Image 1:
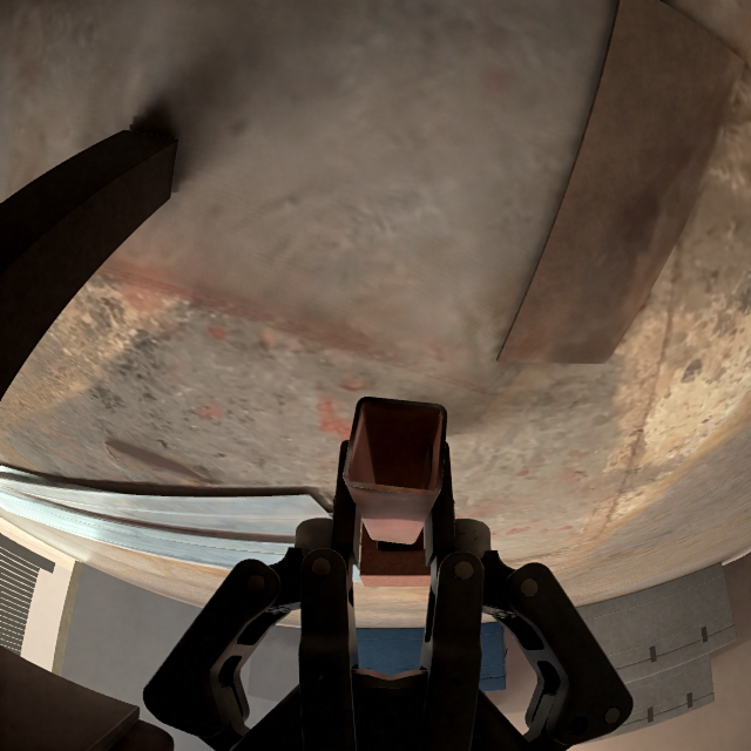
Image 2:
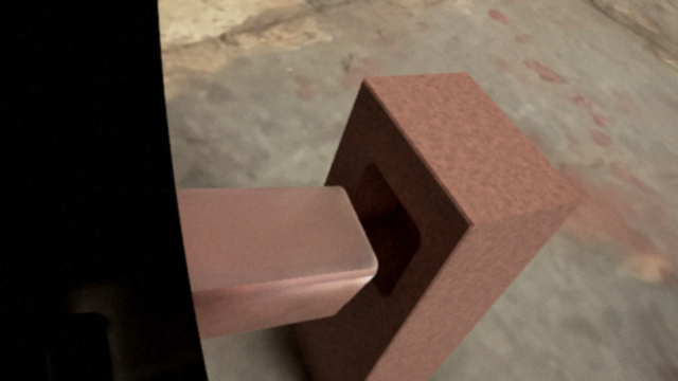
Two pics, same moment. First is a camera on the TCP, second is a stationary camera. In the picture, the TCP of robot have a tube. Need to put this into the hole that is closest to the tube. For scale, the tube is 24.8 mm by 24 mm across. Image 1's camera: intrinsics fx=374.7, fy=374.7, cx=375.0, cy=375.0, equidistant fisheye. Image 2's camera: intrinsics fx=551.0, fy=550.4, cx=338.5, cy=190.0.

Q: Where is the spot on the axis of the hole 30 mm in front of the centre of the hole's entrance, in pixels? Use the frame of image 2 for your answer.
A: (270, 254)

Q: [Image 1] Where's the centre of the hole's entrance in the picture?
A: (401, 527)

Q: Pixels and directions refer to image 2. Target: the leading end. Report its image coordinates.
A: (335, 251)

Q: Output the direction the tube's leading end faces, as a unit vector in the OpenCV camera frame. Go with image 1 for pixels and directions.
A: [0.04, 0.53, 0.85]

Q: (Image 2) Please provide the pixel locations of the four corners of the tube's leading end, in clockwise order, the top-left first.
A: (341, 180), (382, 268), (330, 319), (297, 237)

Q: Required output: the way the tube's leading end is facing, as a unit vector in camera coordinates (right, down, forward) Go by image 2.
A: [0.81, -0.02, 0.59]

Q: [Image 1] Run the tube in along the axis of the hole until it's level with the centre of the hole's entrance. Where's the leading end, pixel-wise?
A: (395, 527)

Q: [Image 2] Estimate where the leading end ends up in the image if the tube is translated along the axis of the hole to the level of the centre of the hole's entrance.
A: (383, 240)

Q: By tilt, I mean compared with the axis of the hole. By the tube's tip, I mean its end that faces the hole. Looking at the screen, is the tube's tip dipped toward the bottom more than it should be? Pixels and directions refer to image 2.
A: Yes

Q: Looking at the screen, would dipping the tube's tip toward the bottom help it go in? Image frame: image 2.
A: No

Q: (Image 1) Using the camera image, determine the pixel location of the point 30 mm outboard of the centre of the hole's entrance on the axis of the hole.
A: (401, 507)

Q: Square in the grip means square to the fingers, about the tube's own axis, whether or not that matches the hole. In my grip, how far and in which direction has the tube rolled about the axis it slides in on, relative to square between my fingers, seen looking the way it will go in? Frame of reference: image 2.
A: 6° clockwise

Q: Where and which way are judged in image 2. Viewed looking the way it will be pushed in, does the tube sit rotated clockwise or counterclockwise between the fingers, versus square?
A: clockwise

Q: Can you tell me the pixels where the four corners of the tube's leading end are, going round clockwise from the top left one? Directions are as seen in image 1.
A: (375, 493), (421, 498), (415, 544), (368, 539)

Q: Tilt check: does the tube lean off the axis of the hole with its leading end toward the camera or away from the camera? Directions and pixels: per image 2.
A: Away

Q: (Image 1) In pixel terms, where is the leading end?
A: (395, 519)

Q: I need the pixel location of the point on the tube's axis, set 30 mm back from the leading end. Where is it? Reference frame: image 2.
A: (219, 263)

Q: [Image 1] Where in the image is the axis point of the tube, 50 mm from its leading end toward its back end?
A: (395, 496)

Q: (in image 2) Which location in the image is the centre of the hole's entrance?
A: (377, 231)

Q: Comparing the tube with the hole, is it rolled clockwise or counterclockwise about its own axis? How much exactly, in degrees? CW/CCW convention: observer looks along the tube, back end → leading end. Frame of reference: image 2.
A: Clockwise, 7 degrees

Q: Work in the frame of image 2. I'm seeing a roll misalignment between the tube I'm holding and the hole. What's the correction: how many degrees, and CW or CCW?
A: 7° CCW

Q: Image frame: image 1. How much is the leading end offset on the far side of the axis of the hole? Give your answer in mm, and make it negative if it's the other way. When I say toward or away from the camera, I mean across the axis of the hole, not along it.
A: -0.1

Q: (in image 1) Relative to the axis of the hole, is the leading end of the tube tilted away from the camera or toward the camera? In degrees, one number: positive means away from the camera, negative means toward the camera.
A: 10

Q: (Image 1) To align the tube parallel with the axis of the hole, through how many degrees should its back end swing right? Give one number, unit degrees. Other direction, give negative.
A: -1

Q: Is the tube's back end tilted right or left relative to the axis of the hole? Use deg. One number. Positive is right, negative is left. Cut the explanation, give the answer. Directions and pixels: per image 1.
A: 1
